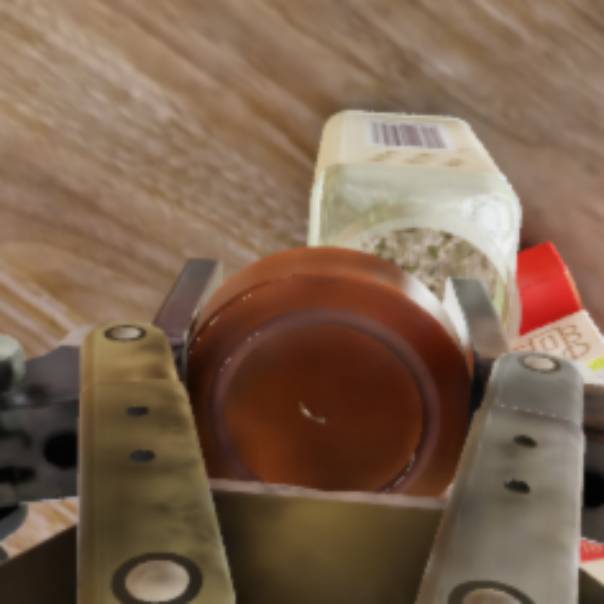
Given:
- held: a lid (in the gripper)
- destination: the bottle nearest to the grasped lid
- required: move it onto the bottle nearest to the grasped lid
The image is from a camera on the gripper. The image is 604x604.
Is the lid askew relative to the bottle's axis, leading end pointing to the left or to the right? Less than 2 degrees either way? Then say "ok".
ok
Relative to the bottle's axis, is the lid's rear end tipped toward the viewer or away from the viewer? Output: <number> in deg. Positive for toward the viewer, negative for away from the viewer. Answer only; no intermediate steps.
-1
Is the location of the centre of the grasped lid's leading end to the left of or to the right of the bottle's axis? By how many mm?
left, 15.9 mm
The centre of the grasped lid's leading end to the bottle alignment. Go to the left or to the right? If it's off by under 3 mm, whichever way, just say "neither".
right
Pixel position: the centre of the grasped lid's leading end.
(325, 378)
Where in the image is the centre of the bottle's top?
(415, 317)
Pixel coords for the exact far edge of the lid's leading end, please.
(333, 501)
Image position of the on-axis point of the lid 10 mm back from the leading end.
(324, 409)
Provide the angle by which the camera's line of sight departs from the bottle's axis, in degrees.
22 degrees
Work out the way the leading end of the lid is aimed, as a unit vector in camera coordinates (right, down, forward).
[0.05, -0.29, 0.95]
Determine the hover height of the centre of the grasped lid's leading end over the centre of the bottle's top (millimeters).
24.3 mm
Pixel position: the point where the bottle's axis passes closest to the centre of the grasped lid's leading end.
(425, 375)
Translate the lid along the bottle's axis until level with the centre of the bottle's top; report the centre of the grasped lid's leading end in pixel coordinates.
(329, 320)
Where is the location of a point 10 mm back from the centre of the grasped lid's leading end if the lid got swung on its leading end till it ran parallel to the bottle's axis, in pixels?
(323, 408)
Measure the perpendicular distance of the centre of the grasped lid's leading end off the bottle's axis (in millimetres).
15.9 mm
